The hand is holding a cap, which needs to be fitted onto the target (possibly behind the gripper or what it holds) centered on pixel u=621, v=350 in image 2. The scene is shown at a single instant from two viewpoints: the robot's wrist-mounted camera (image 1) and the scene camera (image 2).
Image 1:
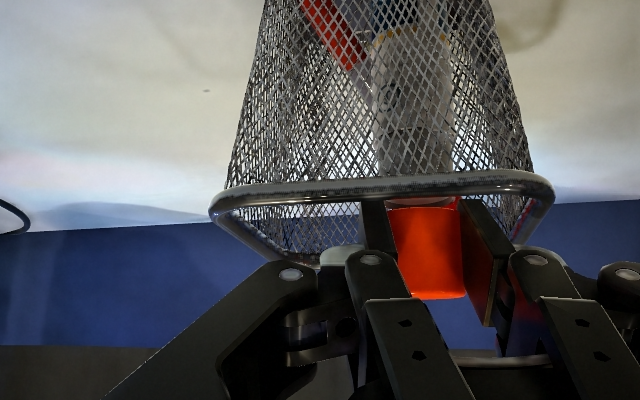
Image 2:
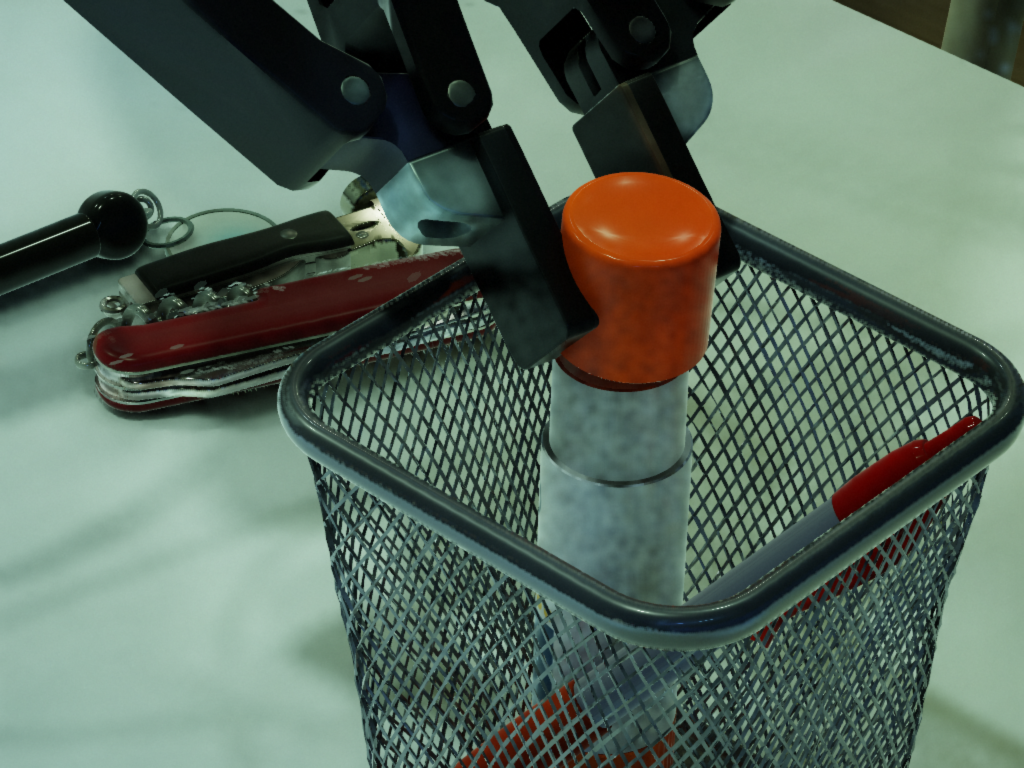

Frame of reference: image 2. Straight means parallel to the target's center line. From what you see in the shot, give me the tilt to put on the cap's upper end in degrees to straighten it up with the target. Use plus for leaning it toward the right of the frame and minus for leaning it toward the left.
-3°

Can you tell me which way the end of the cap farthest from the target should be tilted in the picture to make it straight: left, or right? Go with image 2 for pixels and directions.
Left

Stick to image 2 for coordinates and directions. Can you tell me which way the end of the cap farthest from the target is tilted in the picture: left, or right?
Right

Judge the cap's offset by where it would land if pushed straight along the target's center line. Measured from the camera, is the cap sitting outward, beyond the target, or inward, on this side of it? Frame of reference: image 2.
Inward

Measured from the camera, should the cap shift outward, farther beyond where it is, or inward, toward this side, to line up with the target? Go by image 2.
Outward

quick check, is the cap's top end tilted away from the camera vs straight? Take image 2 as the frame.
no

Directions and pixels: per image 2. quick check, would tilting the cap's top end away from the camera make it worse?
no

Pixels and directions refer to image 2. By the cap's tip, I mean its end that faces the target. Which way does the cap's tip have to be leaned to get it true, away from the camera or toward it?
Toward

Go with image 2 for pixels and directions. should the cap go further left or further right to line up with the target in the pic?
further left

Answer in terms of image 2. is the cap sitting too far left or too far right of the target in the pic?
too far right
